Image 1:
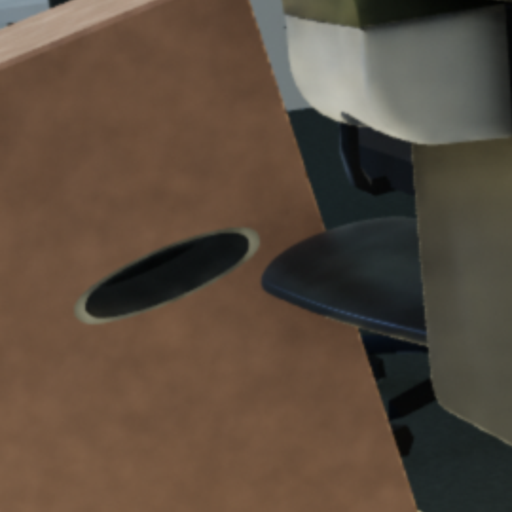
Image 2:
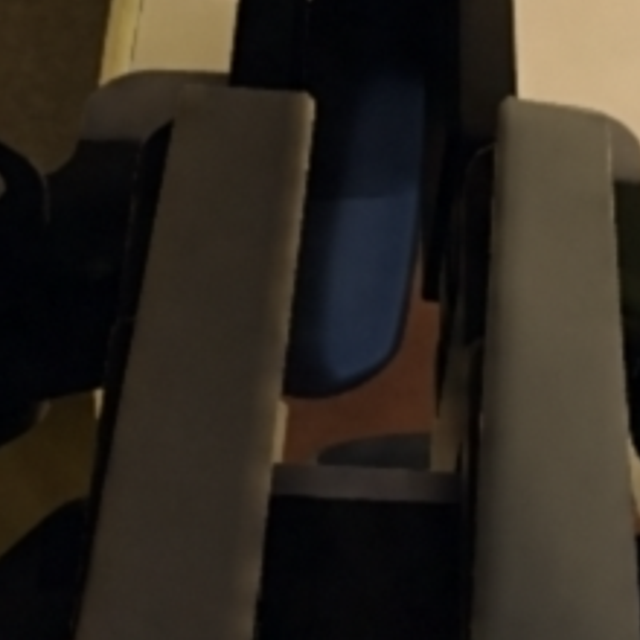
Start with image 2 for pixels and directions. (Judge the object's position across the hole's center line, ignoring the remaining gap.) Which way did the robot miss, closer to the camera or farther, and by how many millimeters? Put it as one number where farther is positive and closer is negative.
-6.9 mm

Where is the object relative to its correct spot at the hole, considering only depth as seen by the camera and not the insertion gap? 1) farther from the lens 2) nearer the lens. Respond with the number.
2

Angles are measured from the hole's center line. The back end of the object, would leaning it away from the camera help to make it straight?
Yes

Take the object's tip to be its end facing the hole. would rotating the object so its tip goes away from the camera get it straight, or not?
no

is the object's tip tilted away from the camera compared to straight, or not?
yes

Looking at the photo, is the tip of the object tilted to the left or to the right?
To the right.

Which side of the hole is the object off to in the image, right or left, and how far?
Left, 11.8 mm
